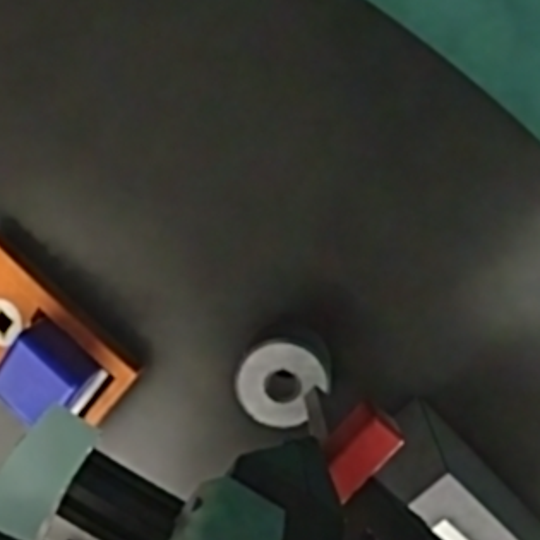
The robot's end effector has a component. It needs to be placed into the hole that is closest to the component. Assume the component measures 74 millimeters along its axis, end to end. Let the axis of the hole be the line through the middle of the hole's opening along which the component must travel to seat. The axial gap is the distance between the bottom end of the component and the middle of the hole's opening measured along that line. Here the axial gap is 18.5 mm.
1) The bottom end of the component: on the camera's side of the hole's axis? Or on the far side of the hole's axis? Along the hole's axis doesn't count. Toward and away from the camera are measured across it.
Camera's side
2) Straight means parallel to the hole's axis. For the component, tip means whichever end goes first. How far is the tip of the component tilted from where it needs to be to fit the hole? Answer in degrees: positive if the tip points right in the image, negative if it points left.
-5.9°
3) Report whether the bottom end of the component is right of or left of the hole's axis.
Right
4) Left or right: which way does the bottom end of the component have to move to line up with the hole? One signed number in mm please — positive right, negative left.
-14.9
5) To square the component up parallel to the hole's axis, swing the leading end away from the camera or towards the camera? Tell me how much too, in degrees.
2.9 degrees towards
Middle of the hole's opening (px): (282, 385)
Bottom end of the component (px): (315, 396)
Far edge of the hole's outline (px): (280, 402)
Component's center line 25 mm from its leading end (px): (321, 419)
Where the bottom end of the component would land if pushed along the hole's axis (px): (316, 380)
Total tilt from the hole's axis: 6.5 degrees
